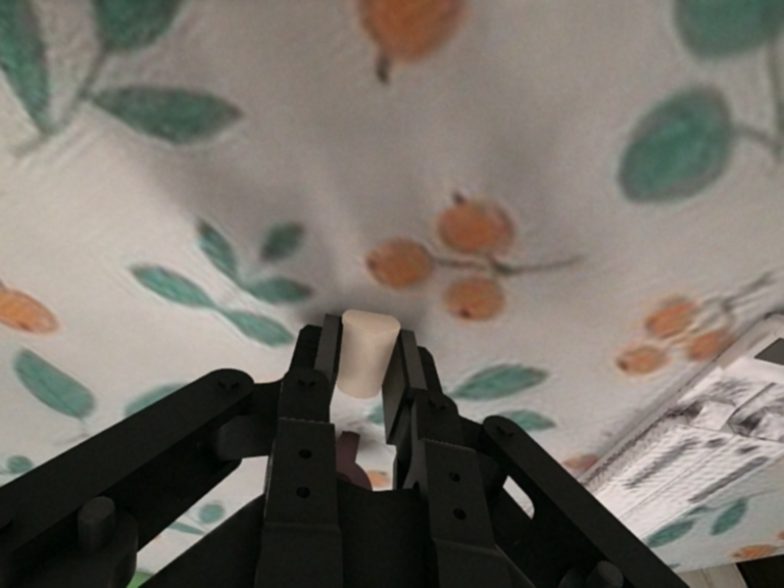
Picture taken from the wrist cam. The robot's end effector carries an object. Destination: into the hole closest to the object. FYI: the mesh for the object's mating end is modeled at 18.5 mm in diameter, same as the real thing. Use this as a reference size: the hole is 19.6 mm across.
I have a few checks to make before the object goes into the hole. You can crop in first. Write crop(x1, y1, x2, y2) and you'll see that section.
crop(200, 260, 470, 530)
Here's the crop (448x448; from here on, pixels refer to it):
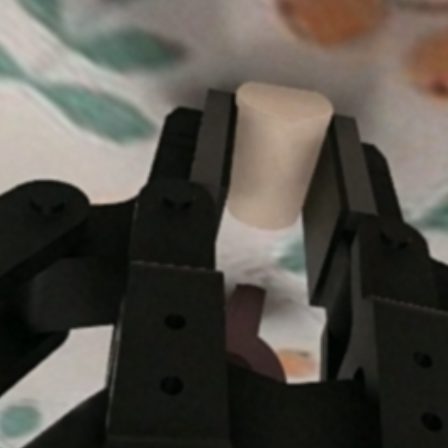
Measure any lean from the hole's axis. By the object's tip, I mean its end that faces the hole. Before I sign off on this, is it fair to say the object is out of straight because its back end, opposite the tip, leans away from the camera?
Yes
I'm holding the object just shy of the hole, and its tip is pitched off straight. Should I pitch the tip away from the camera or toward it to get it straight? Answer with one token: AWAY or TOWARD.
AWAY
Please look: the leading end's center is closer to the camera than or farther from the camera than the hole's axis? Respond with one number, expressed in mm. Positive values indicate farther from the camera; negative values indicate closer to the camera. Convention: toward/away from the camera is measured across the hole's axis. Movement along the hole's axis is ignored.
14
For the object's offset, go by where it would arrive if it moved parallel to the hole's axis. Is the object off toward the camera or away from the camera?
away from the camera
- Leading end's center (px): [262, 210]
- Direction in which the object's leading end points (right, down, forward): [-0.20, 0.93, 0.31]
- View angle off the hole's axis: 25°
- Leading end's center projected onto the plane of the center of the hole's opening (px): [229, 336]
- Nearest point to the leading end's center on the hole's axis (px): [253, 264]
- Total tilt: 22°
